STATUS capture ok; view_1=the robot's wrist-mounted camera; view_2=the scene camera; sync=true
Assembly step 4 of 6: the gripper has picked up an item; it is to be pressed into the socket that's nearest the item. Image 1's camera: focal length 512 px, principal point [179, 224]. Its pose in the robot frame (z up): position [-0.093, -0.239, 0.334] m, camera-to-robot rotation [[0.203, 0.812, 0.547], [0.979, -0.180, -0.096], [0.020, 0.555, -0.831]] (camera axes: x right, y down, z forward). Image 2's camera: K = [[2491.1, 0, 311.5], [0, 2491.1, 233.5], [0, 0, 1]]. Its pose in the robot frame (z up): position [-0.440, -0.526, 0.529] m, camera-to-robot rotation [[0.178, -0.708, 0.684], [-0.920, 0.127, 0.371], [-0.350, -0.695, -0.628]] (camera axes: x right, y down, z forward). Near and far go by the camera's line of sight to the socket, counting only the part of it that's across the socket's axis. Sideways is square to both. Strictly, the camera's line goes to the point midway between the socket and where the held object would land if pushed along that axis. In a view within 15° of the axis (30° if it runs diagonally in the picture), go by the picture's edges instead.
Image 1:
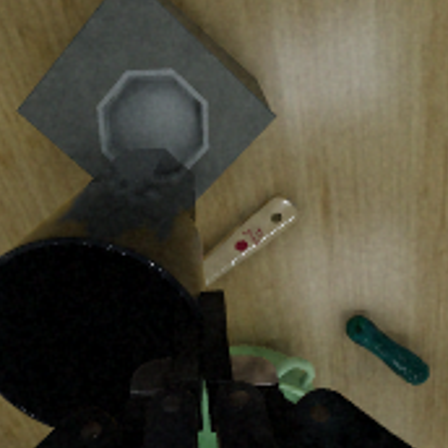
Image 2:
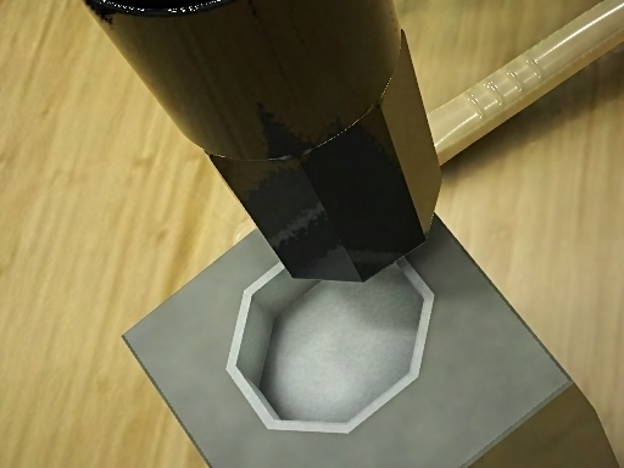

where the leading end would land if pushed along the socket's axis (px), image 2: [363, 224]
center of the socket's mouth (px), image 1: [153, 127]
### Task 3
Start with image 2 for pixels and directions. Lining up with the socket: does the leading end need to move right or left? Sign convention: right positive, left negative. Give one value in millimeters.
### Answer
-27.2
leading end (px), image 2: [351, 208]
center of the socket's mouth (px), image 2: [328, 332]
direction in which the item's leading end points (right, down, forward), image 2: [0.29, 0.57, 0.77]
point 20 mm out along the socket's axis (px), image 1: [149, 131]
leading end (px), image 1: [149, 192]
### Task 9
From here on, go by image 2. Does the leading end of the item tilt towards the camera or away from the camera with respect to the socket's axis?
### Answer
towards
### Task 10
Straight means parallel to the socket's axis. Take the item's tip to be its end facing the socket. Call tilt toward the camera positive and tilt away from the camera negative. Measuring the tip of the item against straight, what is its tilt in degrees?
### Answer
+3°
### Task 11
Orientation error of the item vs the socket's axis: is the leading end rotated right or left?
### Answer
left
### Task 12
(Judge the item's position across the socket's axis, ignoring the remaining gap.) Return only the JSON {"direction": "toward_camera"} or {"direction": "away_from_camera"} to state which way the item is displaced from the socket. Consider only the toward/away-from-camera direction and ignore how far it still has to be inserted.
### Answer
{"direction": "away_from_camera"}
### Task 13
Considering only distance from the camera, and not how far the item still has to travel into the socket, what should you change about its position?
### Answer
Move it closer to the camera
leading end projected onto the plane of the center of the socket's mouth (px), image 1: [151, 188]
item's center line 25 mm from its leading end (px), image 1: [141, 211]
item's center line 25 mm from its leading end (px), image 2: [326, 155]
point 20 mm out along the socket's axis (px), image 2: [300, 301]
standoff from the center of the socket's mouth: 9.2 mm
